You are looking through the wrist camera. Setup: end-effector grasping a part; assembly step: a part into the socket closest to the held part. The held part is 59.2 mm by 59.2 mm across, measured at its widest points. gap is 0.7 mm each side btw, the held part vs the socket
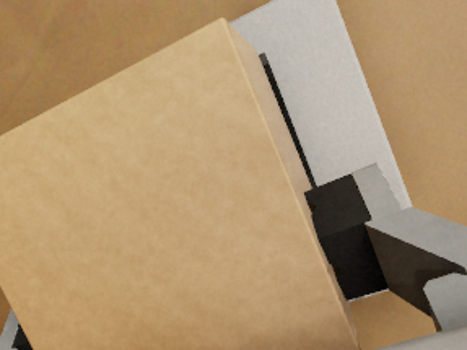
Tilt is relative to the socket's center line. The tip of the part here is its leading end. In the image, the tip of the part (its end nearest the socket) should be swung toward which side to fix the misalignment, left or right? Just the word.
right
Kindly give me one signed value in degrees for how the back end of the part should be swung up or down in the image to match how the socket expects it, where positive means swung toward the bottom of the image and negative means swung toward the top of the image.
-3°
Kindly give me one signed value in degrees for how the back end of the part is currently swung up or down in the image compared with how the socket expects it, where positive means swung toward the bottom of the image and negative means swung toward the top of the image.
+3°
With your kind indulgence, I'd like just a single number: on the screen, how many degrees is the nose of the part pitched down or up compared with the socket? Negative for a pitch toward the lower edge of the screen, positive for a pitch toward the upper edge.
+3°
